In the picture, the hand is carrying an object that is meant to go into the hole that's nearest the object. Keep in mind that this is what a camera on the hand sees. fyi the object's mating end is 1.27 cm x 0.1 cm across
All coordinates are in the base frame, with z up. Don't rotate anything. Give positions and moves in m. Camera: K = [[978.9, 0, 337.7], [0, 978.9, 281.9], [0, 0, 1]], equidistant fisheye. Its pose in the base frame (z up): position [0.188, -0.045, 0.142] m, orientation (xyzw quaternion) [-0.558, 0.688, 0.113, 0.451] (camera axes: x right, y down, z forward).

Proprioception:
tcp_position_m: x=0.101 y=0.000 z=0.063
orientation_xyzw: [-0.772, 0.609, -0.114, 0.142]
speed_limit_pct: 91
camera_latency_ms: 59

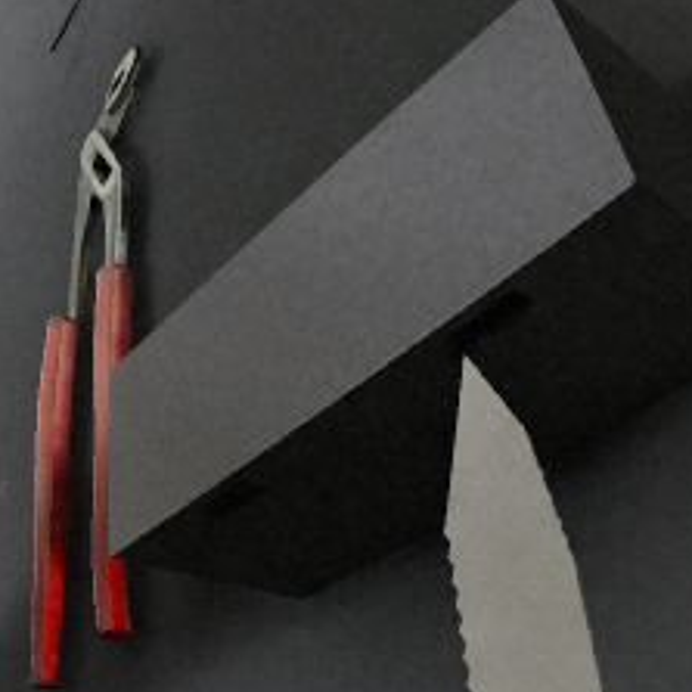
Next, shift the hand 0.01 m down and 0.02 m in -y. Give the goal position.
x=0.101 y=-0.020 z=0.053
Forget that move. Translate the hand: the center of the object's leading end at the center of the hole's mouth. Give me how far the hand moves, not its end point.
x=0.006 y=0.001 z=-0.005
